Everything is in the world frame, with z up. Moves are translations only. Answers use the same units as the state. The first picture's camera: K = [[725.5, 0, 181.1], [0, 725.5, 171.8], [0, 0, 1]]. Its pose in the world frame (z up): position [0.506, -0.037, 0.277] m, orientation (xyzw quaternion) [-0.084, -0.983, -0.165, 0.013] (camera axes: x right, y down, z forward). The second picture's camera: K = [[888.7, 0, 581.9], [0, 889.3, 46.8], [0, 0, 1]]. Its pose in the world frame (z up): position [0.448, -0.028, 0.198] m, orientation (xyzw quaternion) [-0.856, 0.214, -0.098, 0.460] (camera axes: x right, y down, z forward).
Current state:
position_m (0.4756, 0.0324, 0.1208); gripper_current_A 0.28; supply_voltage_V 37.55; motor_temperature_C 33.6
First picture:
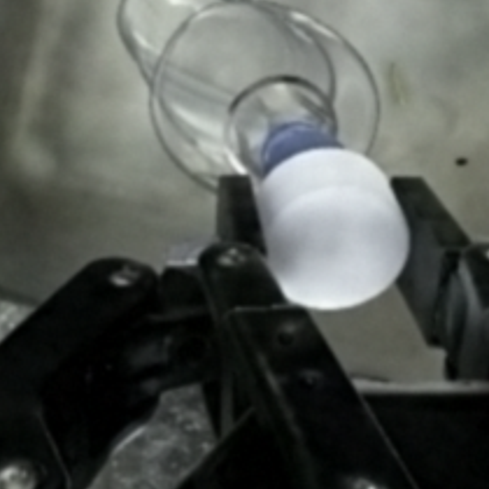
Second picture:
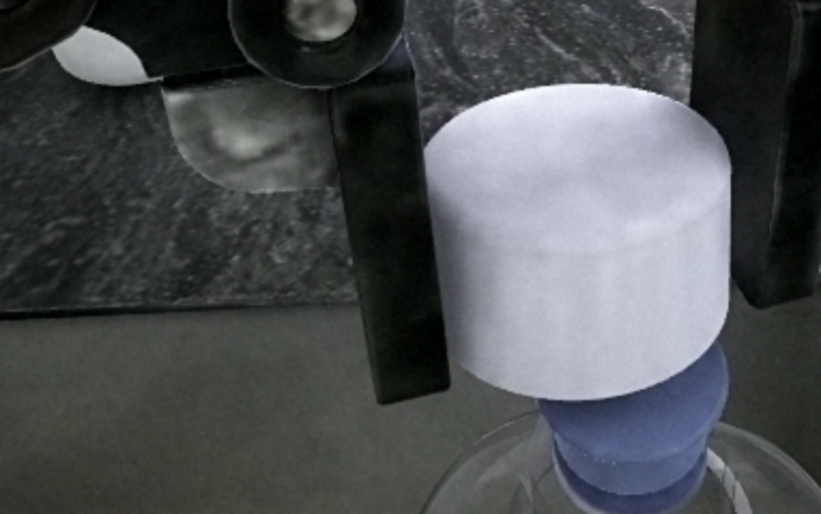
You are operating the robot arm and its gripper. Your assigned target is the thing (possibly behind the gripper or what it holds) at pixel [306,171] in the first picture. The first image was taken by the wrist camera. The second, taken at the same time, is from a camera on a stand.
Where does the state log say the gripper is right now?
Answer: (0.4756, 0.0324, 0.1208)
